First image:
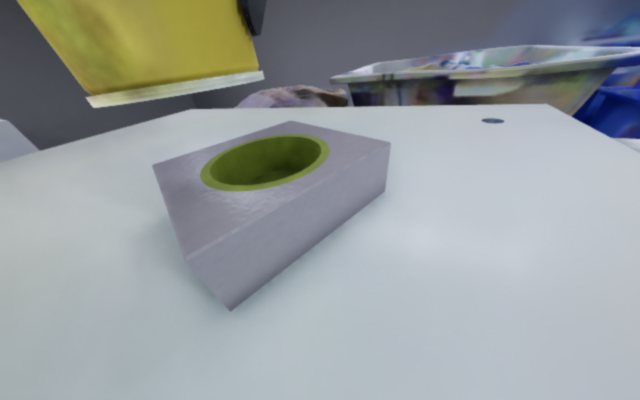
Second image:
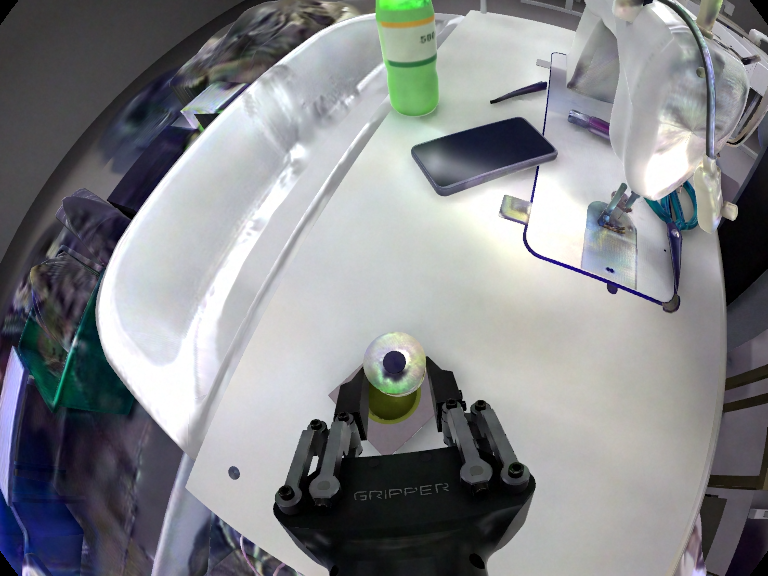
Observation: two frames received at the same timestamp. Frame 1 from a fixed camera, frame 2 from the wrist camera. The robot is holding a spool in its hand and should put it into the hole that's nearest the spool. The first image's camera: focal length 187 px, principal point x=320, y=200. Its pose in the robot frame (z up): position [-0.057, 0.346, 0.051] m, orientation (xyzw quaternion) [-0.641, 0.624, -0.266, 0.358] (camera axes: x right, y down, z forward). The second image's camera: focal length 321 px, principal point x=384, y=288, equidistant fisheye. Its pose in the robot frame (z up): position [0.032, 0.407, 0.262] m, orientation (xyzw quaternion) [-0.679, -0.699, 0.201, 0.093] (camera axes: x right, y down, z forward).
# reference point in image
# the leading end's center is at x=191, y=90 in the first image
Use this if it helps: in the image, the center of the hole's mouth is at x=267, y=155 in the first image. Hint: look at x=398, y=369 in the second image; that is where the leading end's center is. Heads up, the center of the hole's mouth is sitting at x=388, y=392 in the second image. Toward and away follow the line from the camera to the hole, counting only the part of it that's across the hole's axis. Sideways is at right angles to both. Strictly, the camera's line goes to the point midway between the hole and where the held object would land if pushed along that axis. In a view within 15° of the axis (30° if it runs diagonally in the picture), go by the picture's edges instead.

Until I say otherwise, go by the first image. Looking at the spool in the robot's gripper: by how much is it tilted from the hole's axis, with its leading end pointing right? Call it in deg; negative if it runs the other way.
+1
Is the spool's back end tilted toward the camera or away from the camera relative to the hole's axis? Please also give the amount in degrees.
Away, 1 deg
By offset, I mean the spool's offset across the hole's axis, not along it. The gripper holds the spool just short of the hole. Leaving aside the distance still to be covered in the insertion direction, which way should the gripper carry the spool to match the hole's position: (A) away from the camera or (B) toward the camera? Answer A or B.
A
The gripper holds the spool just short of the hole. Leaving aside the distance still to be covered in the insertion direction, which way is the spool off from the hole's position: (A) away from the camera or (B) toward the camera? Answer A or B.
B
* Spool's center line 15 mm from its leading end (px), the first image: x=153, y=8
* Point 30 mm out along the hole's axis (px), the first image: x=238, y=58
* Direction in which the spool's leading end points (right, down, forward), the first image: [0.13, 0.80, 0.59]
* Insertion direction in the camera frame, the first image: [0.11, 0.79, 0.60]
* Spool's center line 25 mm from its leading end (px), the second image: x=394, y=362
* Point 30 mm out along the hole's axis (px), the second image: x=382, y=388
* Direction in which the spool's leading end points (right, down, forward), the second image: [0.12, 0.40, 0.91]
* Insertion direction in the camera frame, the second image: [0.14, 0.41, 0.90]
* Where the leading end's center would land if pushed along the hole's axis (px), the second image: x=401, y=374
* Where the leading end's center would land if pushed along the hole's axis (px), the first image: x=229, y=174
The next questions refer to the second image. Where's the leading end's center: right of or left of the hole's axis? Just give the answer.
Right
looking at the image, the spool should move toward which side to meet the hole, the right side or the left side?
the left side
